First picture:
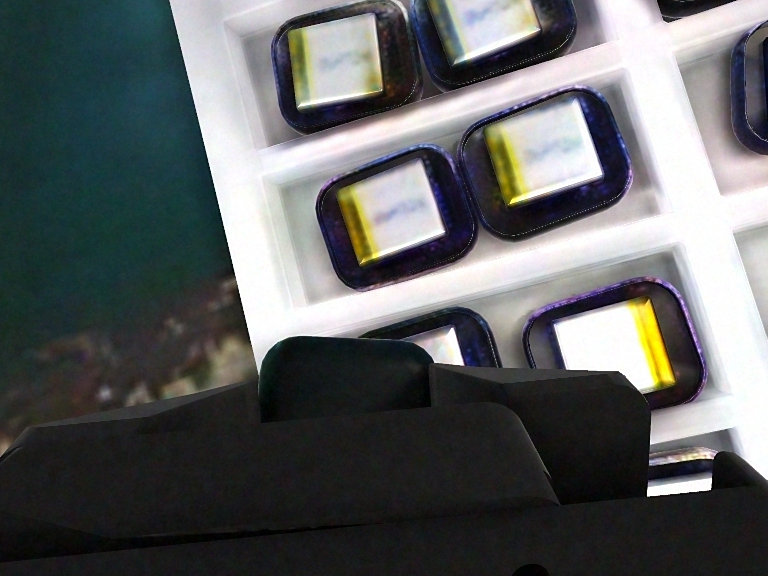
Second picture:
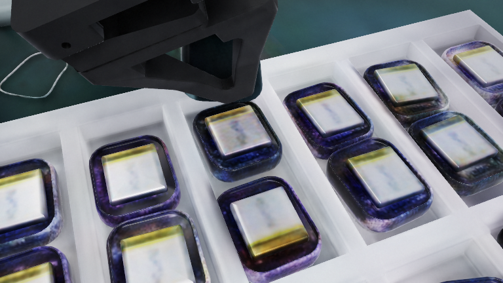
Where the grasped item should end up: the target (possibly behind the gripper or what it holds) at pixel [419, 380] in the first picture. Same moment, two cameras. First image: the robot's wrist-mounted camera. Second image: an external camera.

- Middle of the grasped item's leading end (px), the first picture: (347, 413)
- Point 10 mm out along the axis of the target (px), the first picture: (414, 383)
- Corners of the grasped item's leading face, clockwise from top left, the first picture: (262, 334), (439, 341), (435, 494), (251, 487)
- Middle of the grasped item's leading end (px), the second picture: (221, 62)
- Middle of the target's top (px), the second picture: (237, 128)
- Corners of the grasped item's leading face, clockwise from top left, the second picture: (181, 25), (257, 28), (264, 102), (180, 101)
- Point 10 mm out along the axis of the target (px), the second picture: (237, 114)
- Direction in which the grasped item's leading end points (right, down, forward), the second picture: [-0.12, 0.50, 0.86]
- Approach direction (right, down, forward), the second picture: [-0.01, 0.67, 0.74]
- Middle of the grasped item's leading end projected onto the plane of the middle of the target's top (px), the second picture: (223, 110)
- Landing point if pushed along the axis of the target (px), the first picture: (374, 399)
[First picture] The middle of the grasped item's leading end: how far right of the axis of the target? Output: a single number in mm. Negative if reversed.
-13.8
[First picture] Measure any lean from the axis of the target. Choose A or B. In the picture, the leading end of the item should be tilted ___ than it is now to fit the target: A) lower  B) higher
B
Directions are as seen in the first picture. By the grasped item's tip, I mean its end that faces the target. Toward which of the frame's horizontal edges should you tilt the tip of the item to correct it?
Toward the top edge
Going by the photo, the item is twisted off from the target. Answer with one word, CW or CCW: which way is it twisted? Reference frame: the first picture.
CW
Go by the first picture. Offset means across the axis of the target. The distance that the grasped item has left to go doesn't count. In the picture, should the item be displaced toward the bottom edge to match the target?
No
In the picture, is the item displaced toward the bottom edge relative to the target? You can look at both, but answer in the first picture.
Yes
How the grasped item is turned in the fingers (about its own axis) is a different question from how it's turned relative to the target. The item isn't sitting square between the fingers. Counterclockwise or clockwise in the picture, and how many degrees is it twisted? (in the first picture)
Clockwise, 8°
